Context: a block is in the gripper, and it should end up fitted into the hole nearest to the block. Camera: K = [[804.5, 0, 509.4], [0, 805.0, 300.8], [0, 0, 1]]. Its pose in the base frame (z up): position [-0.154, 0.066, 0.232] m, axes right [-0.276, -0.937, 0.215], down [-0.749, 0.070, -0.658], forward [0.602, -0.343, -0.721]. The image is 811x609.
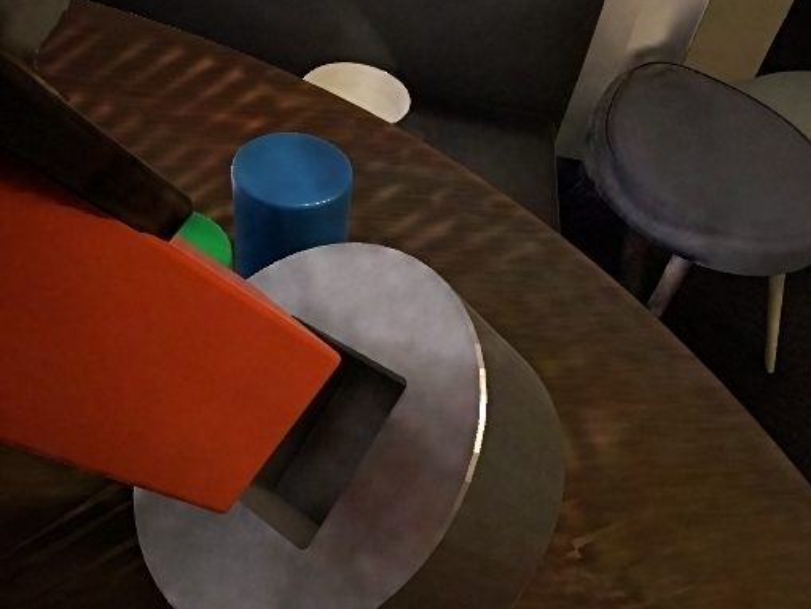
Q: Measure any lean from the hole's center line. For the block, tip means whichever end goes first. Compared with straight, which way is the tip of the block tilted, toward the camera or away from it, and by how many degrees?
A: Toward the camera, 5°
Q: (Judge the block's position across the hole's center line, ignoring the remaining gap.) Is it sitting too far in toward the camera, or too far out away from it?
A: Too far out away from it
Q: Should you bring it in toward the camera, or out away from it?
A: In toward the camera
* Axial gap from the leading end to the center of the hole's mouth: 13 mm
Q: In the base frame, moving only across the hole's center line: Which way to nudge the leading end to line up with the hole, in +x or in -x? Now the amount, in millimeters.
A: -x, 2 mm
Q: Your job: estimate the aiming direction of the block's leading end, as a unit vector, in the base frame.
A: [0.02, -0.64, -0.76]
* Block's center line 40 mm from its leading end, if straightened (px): [28, 288]
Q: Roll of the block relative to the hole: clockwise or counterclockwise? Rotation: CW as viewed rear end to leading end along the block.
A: Clockwise
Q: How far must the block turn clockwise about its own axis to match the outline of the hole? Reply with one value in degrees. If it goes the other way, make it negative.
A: -6
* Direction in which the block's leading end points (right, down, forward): [0.43, 0.44, 0.78]
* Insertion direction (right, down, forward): [0.37, 0.41, 0.83]
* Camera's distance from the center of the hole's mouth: 14.8 cm
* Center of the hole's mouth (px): [295, 423]
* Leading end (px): [241, 392]
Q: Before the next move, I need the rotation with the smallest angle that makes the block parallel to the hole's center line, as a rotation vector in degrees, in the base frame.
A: [3, -3, 3]
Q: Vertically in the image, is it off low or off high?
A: High
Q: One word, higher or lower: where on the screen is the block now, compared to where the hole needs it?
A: higher
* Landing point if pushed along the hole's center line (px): [289, 416]
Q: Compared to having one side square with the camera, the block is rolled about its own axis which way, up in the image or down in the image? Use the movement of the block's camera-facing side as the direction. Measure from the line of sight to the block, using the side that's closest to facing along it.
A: Down
